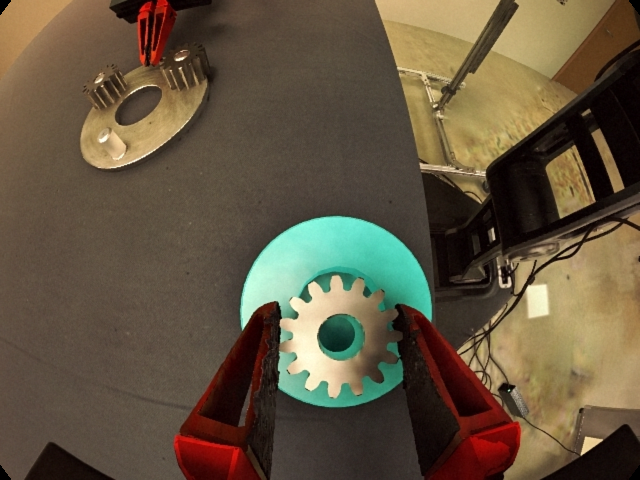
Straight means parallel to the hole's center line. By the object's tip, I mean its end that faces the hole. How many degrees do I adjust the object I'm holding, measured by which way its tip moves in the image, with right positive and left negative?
-5°
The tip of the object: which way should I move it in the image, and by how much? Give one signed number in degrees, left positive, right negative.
5°
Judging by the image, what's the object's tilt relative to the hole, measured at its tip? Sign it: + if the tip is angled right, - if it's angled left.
5°
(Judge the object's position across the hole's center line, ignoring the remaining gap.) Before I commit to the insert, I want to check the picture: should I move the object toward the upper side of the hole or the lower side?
Move it toward the upper side in the picture.
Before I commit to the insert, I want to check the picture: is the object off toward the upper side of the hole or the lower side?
It's off toward the lower side in the picture.
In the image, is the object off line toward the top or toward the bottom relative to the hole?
Toward the bottom
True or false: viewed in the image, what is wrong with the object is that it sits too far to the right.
False
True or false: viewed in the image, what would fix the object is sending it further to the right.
True
